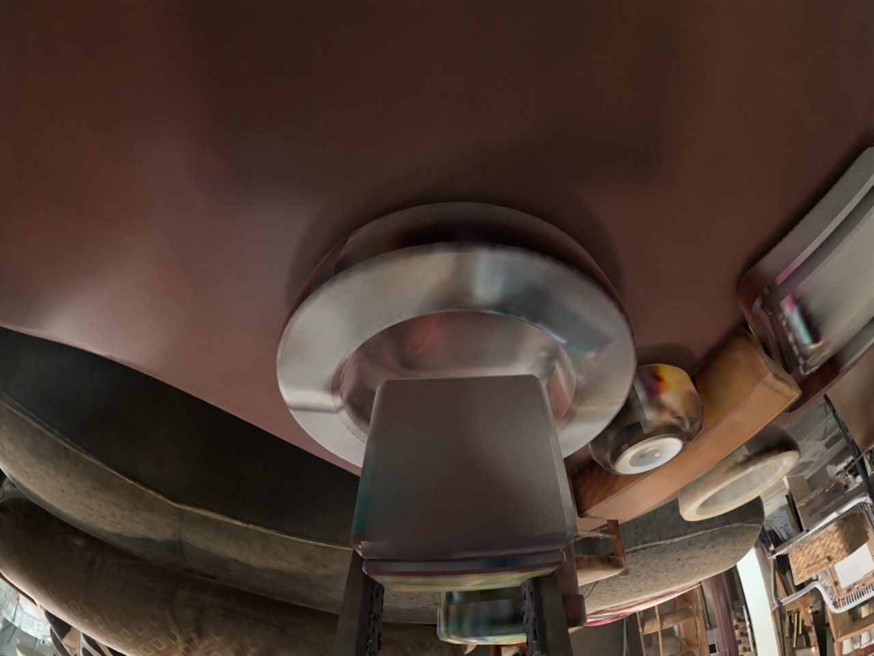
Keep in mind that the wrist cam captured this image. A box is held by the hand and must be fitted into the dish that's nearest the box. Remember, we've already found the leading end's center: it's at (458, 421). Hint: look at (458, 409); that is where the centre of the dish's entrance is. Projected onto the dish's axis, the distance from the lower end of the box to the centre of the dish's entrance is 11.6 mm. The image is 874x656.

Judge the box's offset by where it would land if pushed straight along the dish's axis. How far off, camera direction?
8.1 mm too close to the camera.

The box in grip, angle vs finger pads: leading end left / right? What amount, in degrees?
left, 1 deg

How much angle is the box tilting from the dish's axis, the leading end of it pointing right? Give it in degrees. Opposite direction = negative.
-1

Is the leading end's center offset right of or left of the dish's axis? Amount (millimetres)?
left, 0.2 mm

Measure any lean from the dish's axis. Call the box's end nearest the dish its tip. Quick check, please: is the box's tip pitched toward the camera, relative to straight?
Yes

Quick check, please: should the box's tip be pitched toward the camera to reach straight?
No

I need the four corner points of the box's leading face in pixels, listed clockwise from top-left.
(382, 376), (533, 368), (513, 450), (405, 456)

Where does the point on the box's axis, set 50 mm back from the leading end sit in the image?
(465, 547)

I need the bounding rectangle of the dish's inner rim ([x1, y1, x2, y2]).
[332, 310, 581, 467]

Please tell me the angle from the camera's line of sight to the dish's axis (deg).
54 deg

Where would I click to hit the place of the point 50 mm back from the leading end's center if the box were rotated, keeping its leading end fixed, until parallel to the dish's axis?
(461, 545)

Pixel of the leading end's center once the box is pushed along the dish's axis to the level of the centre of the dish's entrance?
(457, 397)
